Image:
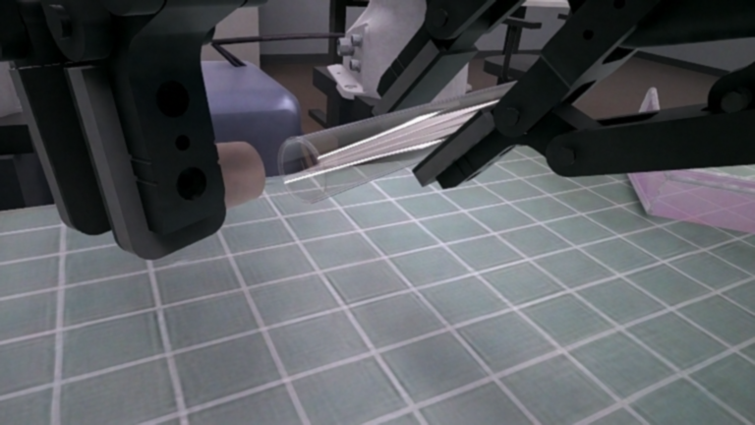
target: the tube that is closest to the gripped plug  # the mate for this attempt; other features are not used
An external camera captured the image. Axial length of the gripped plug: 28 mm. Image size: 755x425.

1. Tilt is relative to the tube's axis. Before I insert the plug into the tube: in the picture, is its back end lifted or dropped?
Lifted
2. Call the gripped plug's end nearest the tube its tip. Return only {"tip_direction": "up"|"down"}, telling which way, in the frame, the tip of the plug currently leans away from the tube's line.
{"tip_direction": "down"}
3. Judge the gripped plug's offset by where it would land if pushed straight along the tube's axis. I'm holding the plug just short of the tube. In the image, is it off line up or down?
up
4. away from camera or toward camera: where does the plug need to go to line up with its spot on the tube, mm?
toward camera, 3.7 mm
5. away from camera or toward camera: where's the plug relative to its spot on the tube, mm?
away from camera, 3.7 mm
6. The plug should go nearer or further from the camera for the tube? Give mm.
Nearer, 3.7 mm.
